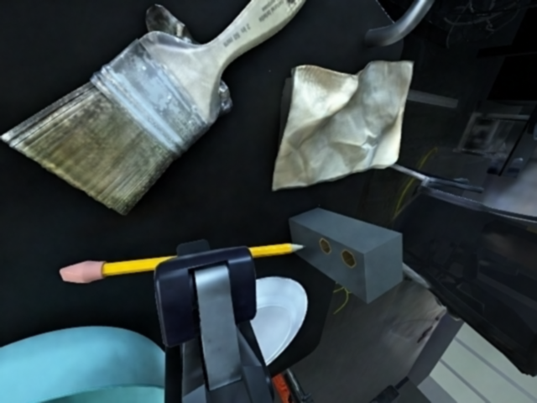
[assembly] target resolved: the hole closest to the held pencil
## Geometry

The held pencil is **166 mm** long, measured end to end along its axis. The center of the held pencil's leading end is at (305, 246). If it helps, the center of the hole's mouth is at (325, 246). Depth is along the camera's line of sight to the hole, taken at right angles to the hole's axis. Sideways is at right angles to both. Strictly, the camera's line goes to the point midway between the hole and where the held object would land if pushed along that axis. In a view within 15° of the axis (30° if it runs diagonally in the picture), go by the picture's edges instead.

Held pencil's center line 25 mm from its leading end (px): (276, 249)
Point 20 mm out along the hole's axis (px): (306, 255)
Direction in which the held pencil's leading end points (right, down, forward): [0.96, -0.05, 0.27]
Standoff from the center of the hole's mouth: 18 mm
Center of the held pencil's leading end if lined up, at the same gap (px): (308, 254)
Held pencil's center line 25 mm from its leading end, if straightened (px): (279, 258)
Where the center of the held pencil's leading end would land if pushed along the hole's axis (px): (322, 238)

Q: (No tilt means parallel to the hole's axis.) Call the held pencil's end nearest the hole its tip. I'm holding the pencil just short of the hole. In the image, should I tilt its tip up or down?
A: Up

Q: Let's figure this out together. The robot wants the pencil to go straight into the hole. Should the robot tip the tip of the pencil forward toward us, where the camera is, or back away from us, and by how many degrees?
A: Back away from us, 2 degrees.
